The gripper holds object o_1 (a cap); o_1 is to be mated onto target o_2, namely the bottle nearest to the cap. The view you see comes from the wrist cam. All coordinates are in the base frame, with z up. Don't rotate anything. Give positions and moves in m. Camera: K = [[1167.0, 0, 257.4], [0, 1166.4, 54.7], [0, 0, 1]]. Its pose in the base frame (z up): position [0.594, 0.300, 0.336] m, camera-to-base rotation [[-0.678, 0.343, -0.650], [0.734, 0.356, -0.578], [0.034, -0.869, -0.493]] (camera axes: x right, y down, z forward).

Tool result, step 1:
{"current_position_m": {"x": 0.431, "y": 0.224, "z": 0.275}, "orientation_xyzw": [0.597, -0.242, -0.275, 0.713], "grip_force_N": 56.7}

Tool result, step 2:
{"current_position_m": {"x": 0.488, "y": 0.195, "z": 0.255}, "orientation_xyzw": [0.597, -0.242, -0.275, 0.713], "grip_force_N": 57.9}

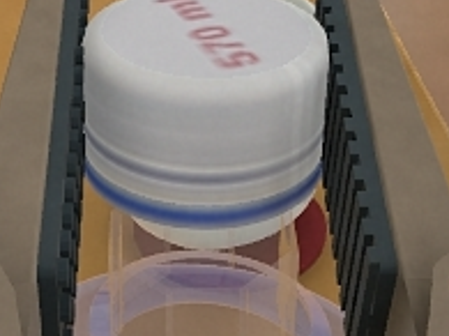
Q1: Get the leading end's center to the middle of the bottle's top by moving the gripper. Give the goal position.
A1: {"x": 0.492, "y": 0.198, "z": 0.246}

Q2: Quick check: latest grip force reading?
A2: 57.9 N

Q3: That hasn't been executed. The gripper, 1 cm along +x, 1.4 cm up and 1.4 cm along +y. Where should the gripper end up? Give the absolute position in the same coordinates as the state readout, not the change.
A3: {"x": 0.498, "y": 0.209, "z": 0.269}
